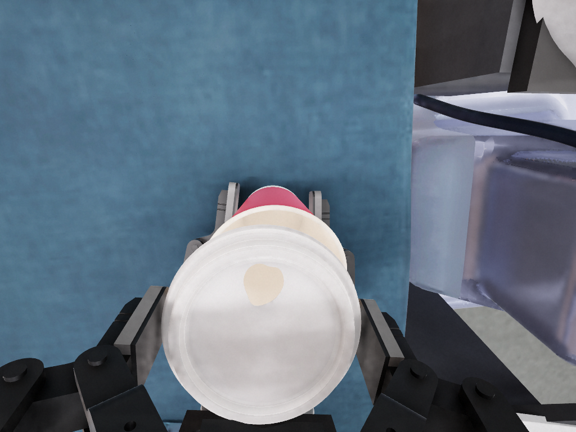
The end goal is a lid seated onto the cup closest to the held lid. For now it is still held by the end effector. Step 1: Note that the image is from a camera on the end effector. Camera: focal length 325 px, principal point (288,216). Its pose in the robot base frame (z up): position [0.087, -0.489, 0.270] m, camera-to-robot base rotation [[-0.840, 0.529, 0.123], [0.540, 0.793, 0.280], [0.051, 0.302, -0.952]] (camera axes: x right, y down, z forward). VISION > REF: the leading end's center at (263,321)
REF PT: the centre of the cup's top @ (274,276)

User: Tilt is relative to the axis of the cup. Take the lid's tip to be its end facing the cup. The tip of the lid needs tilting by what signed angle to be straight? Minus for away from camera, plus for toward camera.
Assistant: +12°
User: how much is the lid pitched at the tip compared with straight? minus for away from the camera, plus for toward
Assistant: -12°
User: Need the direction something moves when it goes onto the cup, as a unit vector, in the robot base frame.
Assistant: [0.00, 0.00, -1.00]
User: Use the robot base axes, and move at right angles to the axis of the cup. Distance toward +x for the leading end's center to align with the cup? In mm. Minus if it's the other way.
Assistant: -4.4
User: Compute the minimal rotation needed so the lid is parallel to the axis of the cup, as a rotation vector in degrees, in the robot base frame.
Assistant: [-9, 8, 0]
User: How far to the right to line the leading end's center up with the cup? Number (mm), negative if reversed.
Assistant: +5.1
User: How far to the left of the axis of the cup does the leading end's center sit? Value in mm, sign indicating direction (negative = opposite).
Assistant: +5.1
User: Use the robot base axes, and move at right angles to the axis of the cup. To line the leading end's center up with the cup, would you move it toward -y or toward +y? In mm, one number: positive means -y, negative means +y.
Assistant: -2.6
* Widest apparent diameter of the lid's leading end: 197 px
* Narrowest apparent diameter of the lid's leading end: 187 px
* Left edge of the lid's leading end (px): (163,323)
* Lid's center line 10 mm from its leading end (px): (263,332)
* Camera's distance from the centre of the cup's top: 17.8 cm
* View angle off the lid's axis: 23°
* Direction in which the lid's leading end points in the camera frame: [-0.08, -0.09, 0.99]
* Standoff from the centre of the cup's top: 39.0 mm
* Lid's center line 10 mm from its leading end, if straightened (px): (263,337)
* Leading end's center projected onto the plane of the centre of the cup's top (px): (265,277)
